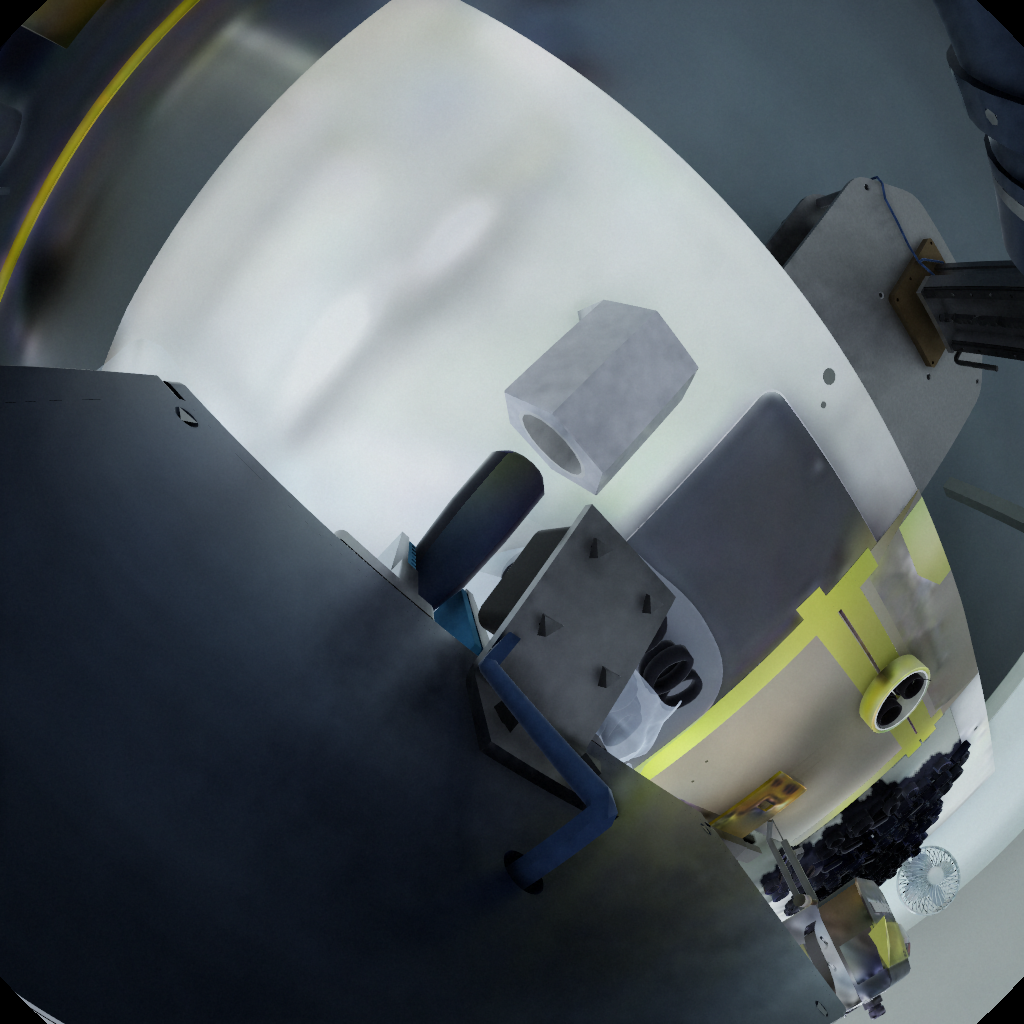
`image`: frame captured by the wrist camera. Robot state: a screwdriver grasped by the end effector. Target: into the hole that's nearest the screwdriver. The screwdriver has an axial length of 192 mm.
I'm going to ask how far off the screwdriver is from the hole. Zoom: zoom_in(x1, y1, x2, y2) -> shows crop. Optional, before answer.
zoom_in(360, 340, 630, 610)
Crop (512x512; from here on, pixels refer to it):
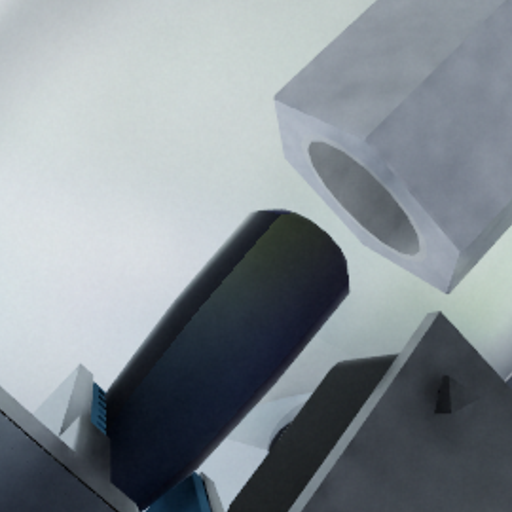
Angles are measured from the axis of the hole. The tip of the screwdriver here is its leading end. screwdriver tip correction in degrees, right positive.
4
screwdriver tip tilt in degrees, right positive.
-4
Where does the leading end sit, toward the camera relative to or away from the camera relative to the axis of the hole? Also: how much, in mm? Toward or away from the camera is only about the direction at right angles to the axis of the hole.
Away, 4.6 mm
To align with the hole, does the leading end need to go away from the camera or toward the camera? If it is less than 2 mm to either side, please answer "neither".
Toward
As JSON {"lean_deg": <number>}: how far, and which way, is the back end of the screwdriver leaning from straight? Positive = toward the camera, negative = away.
{"lean_deg": 12}
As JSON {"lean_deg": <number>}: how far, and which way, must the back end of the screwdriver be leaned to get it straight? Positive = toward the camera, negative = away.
{"lean_deg": -12}
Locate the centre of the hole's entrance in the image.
(363, 199)
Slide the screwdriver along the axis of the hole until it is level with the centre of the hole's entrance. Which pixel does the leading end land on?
(354, 199)
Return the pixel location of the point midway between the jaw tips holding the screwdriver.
(120, 454)
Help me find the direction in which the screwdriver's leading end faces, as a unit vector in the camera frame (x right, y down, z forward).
[0.59, -0.73, 0.34]
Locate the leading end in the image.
(310, 243)
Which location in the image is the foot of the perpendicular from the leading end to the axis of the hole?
(319, 245)
